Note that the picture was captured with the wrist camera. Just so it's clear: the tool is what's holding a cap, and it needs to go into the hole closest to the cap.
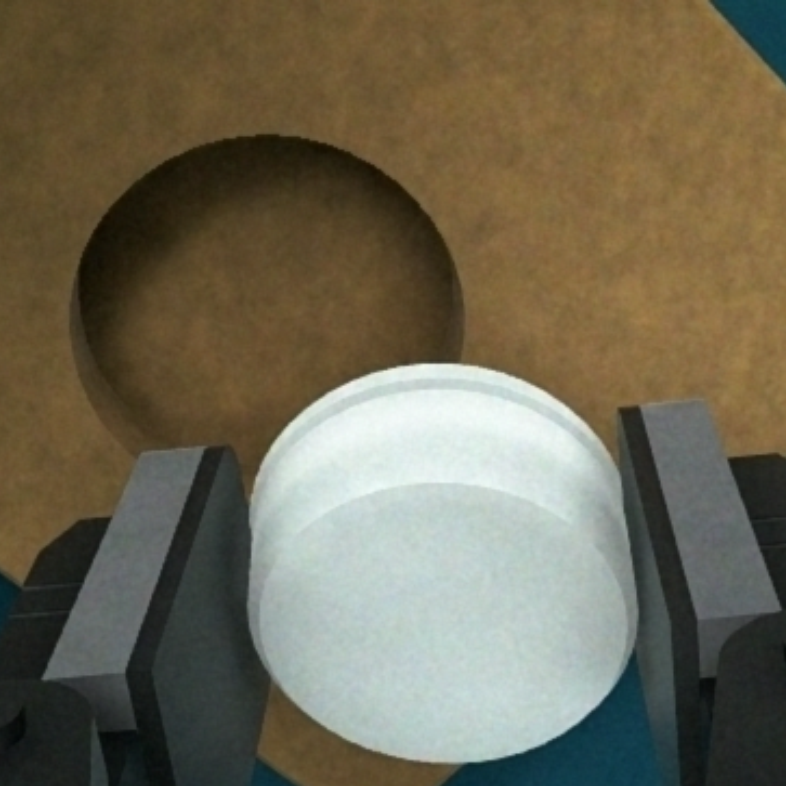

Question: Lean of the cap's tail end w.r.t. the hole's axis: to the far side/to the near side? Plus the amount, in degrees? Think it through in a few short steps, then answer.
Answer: If it were straight, the cap would be seen about 26° from end-on
It's seen about 35° from end-on
Its tail end leans 35 - 26 = 9° to the far side, so its leading end points to the near side
So: 9° to the far side

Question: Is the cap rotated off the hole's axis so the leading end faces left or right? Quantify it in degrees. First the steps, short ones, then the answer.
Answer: Leading end at [438, 519]
10 mm back along its center line: [439, 592]
If it were straight, that would be at [452, 574]
The difference has a component of 15.2 px left
At about 12.81 px/mm, that's 15.2 / 12.81 = 1.2 mm
Its tail end leans asin(1.2 / 10) = 7° that way, so its leading end points right
So: 7° right

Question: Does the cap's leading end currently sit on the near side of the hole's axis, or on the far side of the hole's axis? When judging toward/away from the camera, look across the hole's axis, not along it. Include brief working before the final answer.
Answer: Leading end at [438, 519], hole at [270, 330]
Gap along the axis ≈ 22.9 mm
Pushed straight in, it lands at [413, 416]
Its miss has a component of 106.4 px to the far side
Scale that way ≈ 10.09 px/mm
Offset = 106.4 / 10.09 = 10.5 mm
So: Far side
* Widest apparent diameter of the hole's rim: 395 px
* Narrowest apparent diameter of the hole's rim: 370 px
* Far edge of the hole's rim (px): [301, 505]
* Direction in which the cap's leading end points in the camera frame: [-0.03, -0.57, 0.82]
